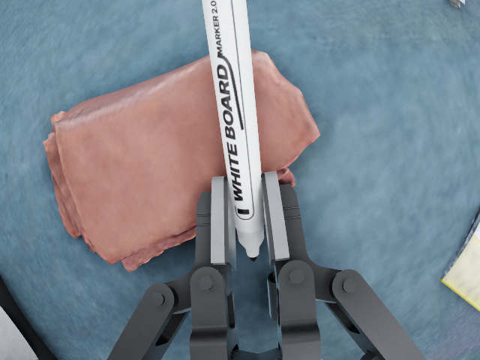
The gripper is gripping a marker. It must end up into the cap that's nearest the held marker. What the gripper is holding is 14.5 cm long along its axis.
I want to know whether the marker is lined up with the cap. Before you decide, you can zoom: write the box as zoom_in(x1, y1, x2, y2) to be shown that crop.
zoom_in(210, 210, 310, 310)
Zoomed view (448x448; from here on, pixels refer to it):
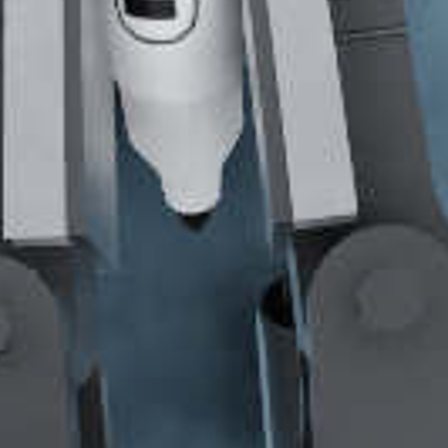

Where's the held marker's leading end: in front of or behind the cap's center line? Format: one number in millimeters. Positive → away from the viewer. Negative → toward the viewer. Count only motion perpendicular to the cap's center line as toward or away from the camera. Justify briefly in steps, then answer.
Leading end at (196, 227), cap at (315, 299)
Gap along the axis ≈ 12.2 mm
Pushed straight in, it lands at (205, 307)
Its miss has a component of 2.7 px away from the viewer
Scale that way ≈ 4.72 px/mm
Offset = 2.7 / 4.72 = 0.6 mm
=> 0.6

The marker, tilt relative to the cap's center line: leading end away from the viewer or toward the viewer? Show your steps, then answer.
If it were straight, the marker would be seen about 57° from end-on
It's seen about 43° from end-on
Its rear end leans 57 - 43 = 14° toward the viewer, so its leading end points away from the viewer
=> Away

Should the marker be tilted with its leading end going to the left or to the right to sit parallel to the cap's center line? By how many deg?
Right, 1°
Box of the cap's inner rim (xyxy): [263, 269, 367, 331]
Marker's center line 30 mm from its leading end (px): (175, 30)
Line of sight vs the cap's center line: 53°
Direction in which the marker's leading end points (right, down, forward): [0.11, 0.88, 0.46]
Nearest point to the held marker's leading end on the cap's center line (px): (310, 219)
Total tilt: 15°
